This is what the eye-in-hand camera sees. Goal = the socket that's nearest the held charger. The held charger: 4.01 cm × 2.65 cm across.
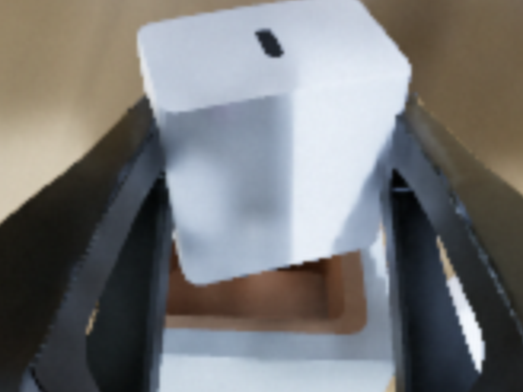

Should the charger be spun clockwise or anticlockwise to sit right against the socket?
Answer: clockwise
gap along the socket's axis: 3.3 mm
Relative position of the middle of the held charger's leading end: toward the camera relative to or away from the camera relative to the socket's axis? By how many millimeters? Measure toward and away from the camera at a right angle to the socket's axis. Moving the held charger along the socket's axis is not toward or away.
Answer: 2.2 mm toward
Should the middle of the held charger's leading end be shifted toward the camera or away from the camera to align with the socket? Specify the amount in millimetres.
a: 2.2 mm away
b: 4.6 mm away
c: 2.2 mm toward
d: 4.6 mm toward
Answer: a
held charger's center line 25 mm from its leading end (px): (269, 187)
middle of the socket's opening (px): (250, 264)
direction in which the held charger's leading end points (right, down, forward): [0.07, 0.58, 0.81]
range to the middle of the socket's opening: 15.0 cm
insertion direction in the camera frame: [0.02, 0.58, 0.82]
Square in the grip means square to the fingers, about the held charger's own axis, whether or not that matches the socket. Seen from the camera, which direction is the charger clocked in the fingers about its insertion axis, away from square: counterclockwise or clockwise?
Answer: counterclockwise
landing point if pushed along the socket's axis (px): (267, 273)
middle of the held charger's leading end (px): (268, 265)
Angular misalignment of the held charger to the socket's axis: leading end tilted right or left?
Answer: right
